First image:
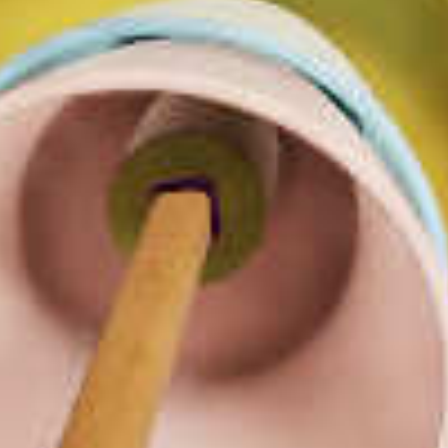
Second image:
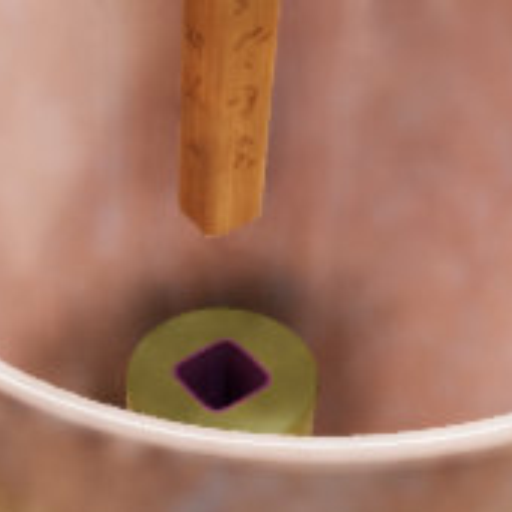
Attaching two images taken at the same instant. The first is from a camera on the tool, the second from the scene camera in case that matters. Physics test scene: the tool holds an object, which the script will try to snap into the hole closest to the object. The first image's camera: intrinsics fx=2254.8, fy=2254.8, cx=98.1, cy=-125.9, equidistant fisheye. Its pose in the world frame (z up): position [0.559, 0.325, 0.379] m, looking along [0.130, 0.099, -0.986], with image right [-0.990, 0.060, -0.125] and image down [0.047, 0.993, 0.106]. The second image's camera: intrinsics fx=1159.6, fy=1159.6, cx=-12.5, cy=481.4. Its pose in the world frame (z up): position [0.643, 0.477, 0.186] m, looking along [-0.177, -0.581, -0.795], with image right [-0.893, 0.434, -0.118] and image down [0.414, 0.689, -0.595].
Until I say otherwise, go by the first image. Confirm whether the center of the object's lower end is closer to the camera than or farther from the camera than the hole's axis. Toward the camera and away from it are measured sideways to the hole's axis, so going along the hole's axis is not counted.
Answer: closer
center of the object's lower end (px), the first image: (183, 217)
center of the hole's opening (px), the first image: (186, 211)
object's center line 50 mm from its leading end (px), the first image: (141, 337)
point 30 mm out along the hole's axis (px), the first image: (165, 272)
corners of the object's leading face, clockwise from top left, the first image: (154, 191), (209, 189), (211, 242), (157, 244)
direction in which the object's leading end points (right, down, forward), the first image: [0.12, -0.11, 0.99]
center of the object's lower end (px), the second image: (218, 212)
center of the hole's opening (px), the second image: (221, 374)
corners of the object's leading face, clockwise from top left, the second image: (172, 206), (228, 182), (265, 219), (208, 244)
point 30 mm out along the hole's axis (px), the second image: (234, 167)
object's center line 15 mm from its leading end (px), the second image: (225, 90)
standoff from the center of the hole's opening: 20.3 mm
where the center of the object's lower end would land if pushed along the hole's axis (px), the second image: (211, 345)
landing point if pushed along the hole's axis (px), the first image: (196, 179)
